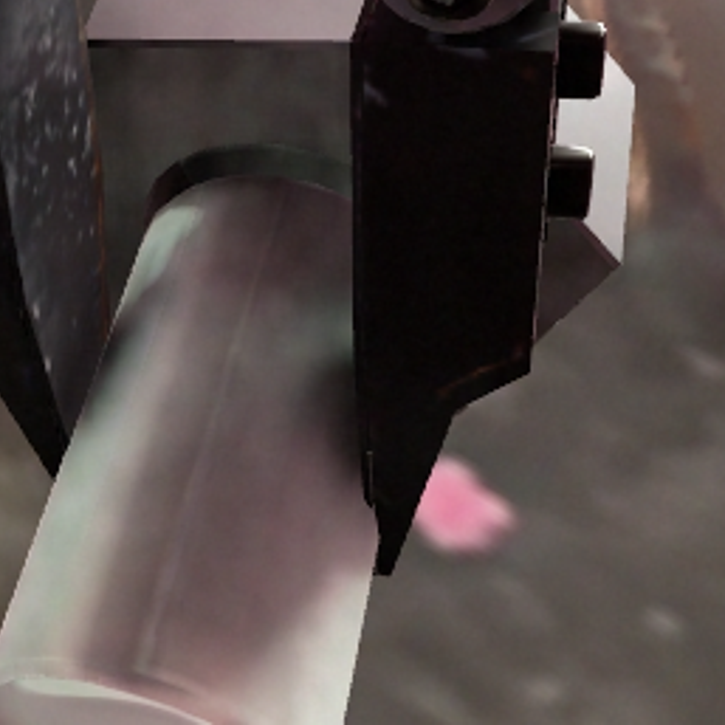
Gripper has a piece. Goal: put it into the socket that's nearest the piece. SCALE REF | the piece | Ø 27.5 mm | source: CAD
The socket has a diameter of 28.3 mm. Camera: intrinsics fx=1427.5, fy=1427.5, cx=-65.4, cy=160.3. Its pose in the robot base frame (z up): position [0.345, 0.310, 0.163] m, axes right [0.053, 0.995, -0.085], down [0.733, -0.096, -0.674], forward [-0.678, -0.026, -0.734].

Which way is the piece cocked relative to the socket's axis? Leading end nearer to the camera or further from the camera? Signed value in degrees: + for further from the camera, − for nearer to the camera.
0.1

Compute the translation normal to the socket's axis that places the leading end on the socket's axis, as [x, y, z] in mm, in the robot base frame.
[-0.2, -0.4, 1.5]

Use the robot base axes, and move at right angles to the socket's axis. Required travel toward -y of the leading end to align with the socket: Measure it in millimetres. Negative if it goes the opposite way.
0.4

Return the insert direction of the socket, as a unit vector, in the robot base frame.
[-0.92, 0.40, 0.00]

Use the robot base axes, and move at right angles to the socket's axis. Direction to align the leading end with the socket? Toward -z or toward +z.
+z
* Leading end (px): (282, 265)
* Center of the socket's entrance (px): (282, 244)
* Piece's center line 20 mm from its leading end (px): (236, 429)
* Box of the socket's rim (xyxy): [143, 142, 431, 334]
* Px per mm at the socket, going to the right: 10.3
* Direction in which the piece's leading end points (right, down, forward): [0.36, -0.71, 0.61]
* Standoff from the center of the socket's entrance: 1.4 mm
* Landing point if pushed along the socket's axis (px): (285, 254)
